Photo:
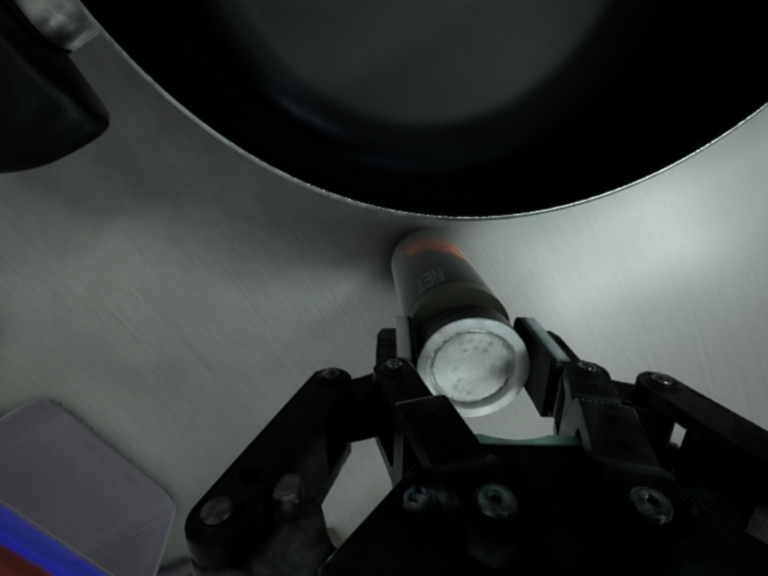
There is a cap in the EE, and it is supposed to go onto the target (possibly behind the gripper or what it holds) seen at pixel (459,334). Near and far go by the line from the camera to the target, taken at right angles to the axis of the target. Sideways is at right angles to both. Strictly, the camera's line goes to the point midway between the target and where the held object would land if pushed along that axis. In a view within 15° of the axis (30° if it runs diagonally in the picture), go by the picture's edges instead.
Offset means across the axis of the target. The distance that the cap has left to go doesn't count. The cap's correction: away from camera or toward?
Toward the camera.
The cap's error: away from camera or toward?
Away from the camera.
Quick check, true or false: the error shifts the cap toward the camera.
False
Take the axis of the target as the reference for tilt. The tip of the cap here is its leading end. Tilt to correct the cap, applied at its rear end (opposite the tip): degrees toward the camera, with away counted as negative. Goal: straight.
-2°
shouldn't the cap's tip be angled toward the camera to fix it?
yes
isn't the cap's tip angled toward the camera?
no
